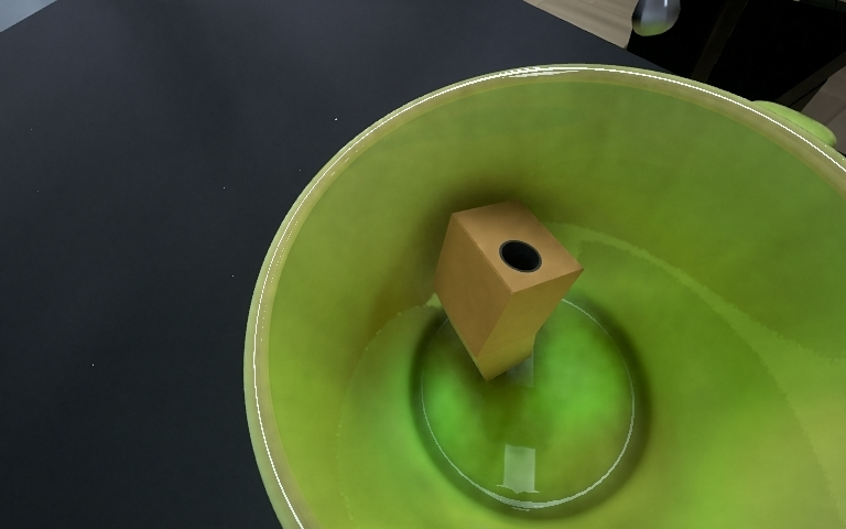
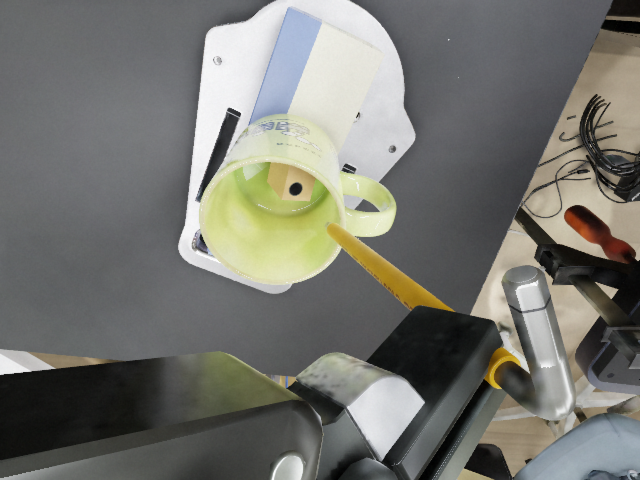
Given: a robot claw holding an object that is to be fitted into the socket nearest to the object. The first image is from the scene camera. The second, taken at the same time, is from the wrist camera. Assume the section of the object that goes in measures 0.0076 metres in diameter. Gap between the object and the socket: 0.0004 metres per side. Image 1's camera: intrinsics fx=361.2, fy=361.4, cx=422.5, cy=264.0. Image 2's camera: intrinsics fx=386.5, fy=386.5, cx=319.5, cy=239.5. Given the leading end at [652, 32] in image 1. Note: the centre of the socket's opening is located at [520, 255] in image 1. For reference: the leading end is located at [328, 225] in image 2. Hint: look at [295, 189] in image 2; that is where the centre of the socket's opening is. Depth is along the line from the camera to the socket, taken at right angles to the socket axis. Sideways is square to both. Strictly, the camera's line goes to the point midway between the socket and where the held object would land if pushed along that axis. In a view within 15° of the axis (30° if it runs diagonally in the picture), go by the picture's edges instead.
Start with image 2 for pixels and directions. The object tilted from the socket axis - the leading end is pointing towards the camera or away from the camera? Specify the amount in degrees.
23 deg away
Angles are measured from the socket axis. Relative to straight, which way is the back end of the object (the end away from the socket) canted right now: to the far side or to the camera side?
Camera side
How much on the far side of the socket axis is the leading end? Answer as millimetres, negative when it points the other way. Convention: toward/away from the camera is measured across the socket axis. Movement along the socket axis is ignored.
+1.7
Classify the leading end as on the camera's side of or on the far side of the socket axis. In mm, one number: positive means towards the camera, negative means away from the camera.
-1.7
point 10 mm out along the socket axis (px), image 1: [538, 222]
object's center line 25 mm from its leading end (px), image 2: [341, 236]
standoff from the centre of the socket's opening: 43.7 mm
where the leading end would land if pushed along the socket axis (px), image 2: [297, 190]
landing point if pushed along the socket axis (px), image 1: [527, 257]
